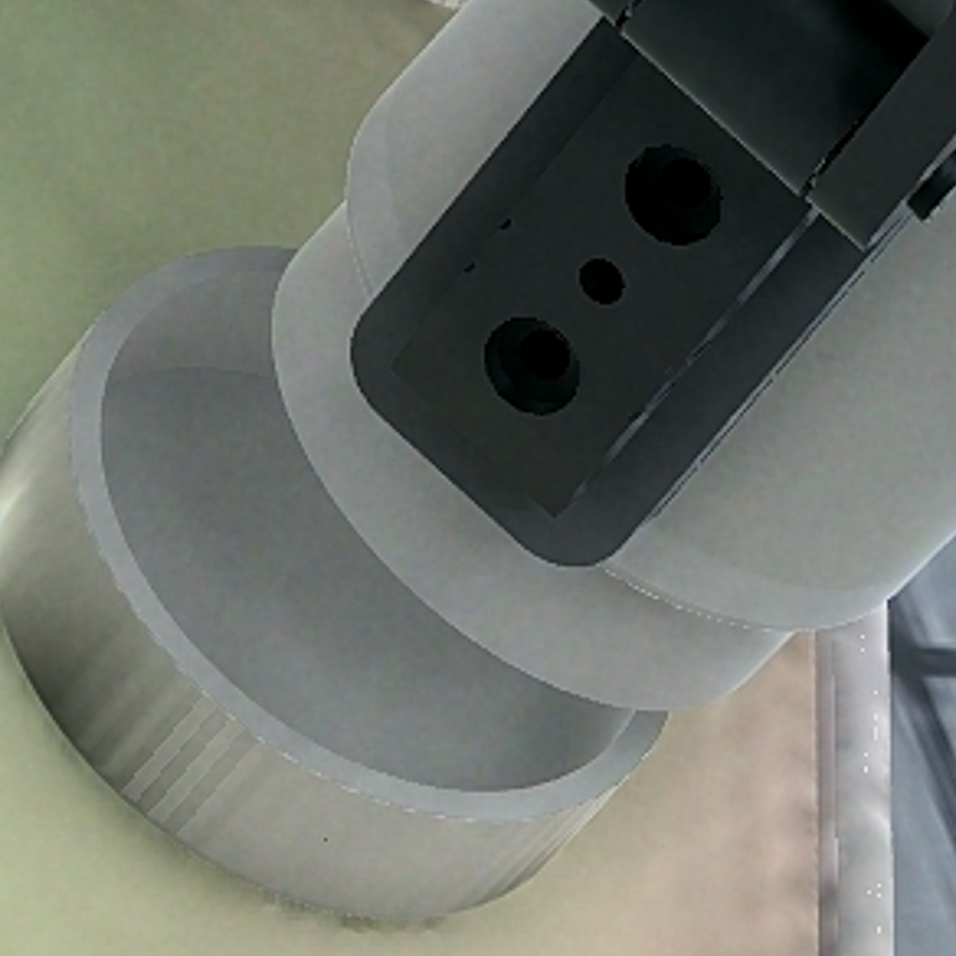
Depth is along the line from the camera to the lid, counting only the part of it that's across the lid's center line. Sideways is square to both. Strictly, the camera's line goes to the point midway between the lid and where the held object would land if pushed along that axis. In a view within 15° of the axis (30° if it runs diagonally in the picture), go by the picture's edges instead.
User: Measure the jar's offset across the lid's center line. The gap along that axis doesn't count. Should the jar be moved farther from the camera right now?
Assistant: No
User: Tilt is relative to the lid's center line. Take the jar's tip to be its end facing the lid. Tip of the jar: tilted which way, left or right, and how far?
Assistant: 2° to the left
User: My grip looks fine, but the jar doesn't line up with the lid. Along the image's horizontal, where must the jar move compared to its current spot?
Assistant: To the left of it.
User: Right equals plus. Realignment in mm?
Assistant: -4.5 mm
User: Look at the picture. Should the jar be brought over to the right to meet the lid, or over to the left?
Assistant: left
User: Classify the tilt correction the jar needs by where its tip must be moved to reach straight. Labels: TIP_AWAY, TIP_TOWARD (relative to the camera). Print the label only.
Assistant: TIP_AWAY
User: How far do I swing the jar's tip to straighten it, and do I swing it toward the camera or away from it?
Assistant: 7°, away from the camera
